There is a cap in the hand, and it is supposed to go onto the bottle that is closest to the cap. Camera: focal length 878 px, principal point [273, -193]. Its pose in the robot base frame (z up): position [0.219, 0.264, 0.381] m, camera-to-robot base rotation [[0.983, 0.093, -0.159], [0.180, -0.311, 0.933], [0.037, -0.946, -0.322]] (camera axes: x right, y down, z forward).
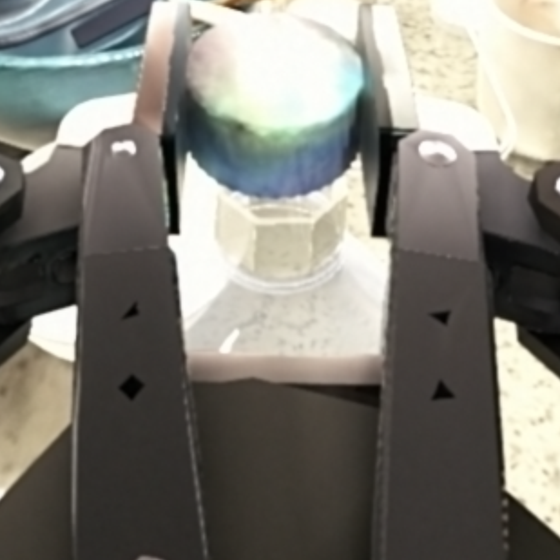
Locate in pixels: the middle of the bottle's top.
[280, 173]
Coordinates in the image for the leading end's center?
[272, 129]
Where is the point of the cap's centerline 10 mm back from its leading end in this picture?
[274, 87]
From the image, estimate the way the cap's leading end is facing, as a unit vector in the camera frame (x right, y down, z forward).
[-0.04, 0.92, 0.39]
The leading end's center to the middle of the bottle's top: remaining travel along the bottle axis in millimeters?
18.4 mm
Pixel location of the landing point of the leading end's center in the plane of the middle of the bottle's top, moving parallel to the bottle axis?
[269, 207]
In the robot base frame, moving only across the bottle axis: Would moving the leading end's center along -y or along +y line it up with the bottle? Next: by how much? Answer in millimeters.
9.4 mm +y
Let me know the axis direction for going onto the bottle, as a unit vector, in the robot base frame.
[0.00, 0.00, -1.00]
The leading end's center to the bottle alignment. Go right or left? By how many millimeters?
1.9 mm right
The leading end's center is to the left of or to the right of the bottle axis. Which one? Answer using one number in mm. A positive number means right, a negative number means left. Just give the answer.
-1.9
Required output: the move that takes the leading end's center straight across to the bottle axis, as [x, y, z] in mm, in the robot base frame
[0.6, 9.4, 0.0]
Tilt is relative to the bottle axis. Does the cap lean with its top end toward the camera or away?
toward
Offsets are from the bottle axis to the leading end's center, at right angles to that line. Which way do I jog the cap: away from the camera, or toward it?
away
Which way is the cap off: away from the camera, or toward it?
toward
